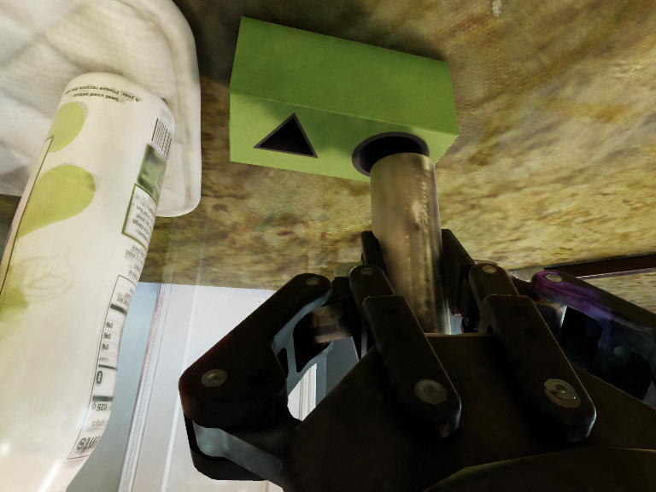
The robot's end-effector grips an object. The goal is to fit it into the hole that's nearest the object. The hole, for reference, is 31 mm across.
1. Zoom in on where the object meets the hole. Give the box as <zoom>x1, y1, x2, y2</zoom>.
<zoom>220, 80, 510, 370</zoom>
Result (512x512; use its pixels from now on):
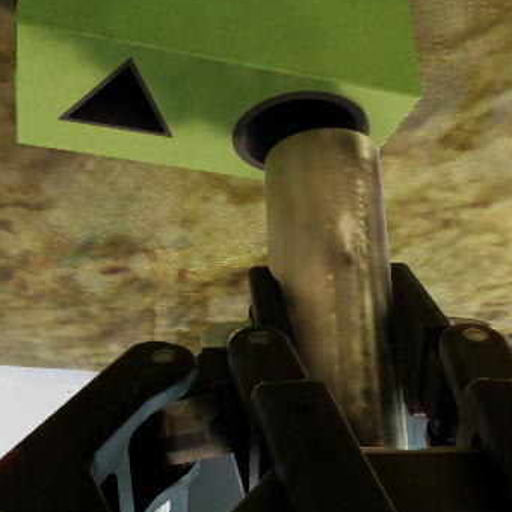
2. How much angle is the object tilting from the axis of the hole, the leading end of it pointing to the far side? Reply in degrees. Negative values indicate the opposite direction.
-4
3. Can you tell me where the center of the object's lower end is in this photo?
(320, 158)
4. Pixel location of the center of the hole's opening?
(299, 137)
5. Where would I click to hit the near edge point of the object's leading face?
(319, 126)
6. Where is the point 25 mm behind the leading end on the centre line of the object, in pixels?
(326, 244)
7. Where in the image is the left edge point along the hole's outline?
(243, 143)
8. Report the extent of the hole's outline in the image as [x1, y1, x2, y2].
[243, 98, 358, 169]
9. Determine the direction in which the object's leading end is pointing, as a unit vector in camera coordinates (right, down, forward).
[0.01, -0.94, 0.35]
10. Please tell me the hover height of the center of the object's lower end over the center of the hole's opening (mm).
8 mm
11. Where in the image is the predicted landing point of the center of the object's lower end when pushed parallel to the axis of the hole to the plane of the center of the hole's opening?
(319, 134)
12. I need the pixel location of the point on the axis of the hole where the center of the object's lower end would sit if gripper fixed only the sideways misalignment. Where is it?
(301, 160)
